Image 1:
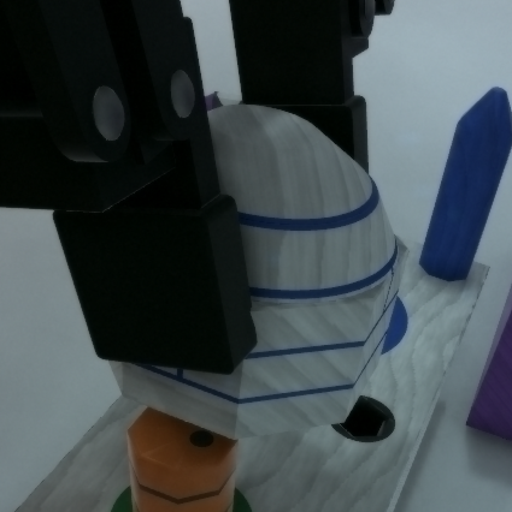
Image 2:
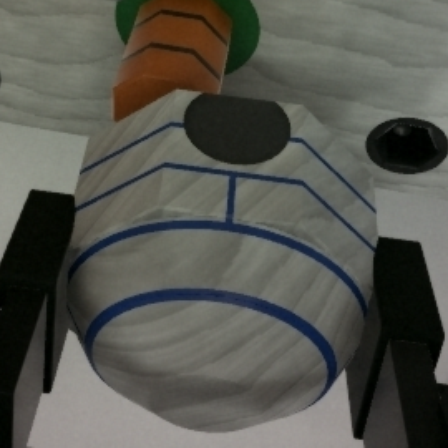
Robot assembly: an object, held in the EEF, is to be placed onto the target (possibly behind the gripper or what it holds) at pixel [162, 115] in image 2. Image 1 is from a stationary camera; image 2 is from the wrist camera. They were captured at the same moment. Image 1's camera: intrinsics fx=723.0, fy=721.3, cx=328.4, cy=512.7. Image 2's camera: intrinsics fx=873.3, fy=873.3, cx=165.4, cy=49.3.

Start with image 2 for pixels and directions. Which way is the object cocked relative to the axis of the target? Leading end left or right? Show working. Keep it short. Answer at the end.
Leading end at [223, 193]
30 mm back along its center line: [205, 398]
If it were straight, that would be at [188, 394]
The difference has a component of 17.9 px right
At about 8.88 px/mm, that's 17.9 / 8.88 = 2.0 mm
Its rear end leans asin(2.0 / 30) = 4° that way, so its leading end points left
=> left

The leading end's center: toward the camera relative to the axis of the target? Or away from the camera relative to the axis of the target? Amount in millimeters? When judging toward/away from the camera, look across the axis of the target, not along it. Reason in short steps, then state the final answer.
Image 2: leading end at [223, 193], target at [162, 115]
Image 1: leading end at [240, 349], target at [183, 431]
Let g be the gap along the axis, d the offset away from image 2's camera, and s the offset to the right in image 2
s ≈ 10.9 mm
In image 2 it looks 8.1 mm out along the axis: 0.72 g + 0.7 d - 0.04 s = 8.1
In image 1 it looks 12.1 mm out along the axis: 0.72 g - 0.37 d + 0.59 s = 12.1
Solving: g = 9.3 mm, d = 2.7 mm
=> away, 2.7 mm

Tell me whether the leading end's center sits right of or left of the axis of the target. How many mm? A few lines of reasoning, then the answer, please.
Leading end at [223, 193], target at [162, 115]
Gap along the axis ≈ 9.3 mm
Pushed straight on, it lands at [232, 145]
Its miss has a component of 75.0 px right
Scale that way ≈ 6.85 px/mm
Offset = 75.0 / 6.85 = 10.9 mm
=> right, 10.9 mm

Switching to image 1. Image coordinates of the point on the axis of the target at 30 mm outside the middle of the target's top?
[183, 243]

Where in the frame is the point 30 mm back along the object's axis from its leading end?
[264, 133]

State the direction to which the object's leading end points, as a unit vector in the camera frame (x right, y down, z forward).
[-0.18, 0.68, 0.71]

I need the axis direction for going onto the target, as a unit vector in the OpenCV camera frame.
[-0.15, 0.64, 0.75]

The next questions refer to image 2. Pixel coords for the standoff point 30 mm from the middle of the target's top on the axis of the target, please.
[115, 288]

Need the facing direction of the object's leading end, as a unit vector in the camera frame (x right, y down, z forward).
[0.12, -0.65, 0.75]

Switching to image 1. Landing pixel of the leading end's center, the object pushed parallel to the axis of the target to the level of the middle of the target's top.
[237, 397]
